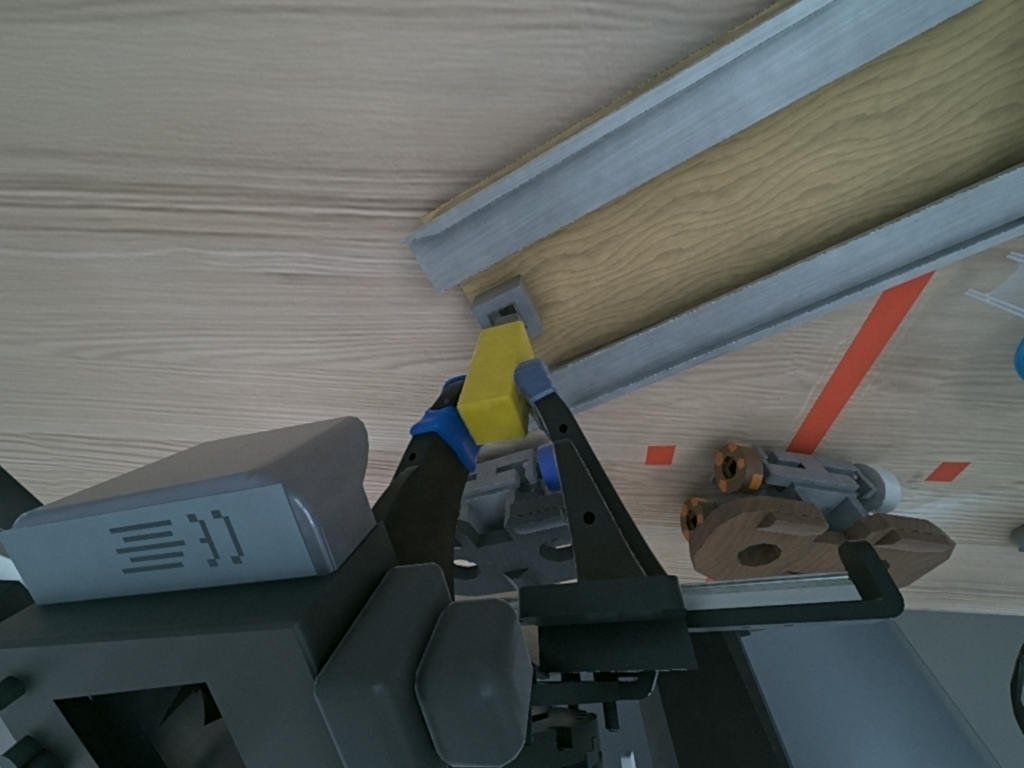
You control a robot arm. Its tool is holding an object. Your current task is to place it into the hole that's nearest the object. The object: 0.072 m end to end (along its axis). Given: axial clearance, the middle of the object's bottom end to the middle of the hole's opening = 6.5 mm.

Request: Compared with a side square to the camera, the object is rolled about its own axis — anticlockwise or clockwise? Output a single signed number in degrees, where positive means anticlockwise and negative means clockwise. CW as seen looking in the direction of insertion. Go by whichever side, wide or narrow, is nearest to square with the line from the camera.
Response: 28
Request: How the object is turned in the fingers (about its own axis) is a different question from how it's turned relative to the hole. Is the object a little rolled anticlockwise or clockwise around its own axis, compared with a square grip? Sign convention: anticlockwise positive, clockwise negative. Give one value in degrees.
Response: -1
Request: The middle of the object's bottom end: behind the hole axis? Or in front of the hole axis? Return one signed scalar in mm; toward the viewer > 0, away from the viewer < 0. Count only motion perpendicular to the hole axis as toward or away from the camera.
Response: 2
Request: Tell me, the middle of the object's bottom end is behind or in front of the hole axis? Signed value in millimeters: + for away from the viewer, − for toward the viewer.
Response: -2
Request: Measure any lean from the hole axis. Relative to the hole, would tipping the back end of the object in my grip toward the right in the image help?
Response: Yes
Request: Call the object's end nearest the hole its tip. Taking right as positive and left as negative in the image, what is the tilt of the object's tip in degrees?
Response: 2°
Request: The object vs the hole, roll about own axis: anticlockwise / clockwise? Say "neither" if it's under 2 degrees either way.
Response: Clockwise
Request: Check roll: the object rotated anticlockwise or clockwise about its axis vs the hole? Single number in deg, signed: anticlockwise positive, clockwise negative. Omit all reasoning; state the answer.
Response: -10
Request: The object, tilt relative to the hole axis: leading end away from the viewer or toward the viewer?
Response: Toward
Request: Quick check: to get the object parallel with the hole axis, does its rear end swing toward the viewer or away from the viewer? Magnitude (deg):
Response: 3 degrees toward
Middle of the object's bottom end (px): (511, 323)
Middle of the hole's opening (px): (507, 321)
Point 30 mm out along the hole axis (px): (503, 349)
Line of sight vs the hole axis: 25 degrees
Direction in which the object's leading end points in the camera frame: [0.09, -0.60, 0.79]
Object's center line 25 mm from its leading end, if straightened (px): (508, 348)
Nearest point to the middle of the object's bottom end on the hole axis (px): (506, 326)
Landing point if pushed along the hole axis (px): (512, 318)
